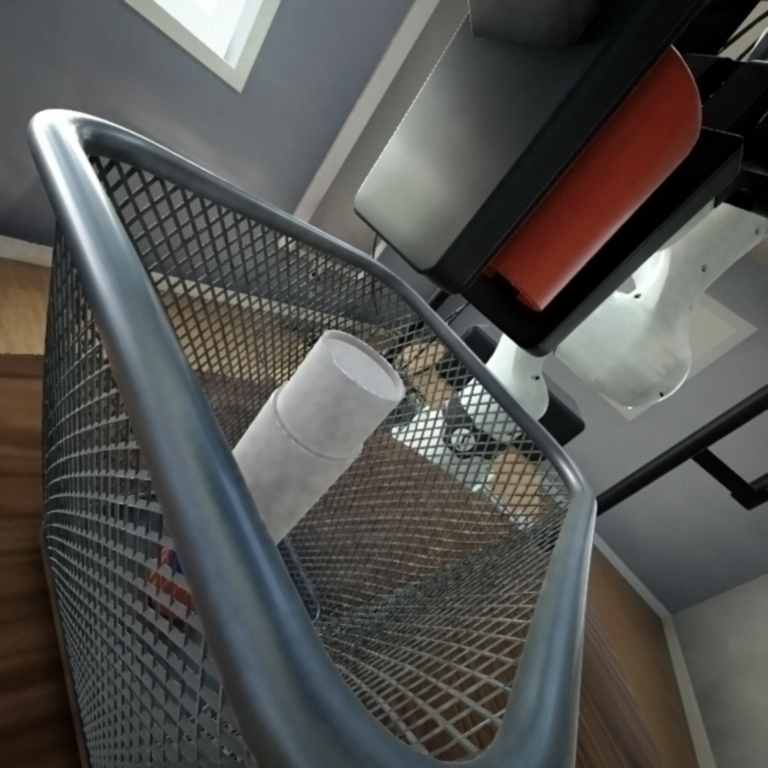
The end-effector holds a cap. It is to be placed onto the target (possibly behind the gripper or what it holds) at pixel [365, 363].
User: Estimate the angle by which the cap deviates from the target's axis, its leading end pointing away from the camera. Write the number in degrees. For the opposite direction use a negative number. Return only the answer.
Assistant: -1.3

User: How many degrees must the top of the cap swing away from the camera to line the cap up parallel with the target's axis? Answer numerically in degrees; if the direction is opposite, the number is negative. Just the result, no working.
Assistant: -1.3

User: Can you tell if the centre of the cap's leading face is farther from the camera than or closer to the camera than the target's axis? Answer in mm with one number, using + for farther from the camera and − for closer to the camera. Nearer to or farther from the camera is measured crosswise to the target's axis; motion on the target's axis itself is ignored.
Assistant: -12

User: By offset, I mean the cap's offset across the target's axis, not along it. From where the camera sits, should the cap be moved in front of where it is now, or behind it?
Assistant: behind

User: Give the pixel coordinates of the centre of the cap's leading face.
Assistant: (474, 259)

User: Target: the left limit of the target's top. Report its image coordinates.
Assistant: (325, 330)

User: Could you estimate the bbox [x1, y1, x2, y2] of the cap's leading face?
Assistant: [408, 203, 539, 312]

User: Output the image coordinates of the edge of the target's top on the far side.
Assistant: (377, 351)

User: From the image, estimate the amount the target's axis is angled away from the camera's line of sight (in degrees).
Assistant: 68.7

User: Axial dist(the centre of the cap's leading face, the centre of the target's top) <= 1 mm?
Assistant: No

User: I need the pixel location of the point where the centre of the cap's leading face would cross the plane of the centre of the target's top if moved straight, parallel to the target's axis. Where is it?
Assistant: (364, 390)

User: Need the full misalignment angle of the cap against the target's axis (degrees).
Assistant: 1.6

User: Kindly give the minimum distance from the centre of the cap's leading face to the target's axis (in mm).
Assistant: 12
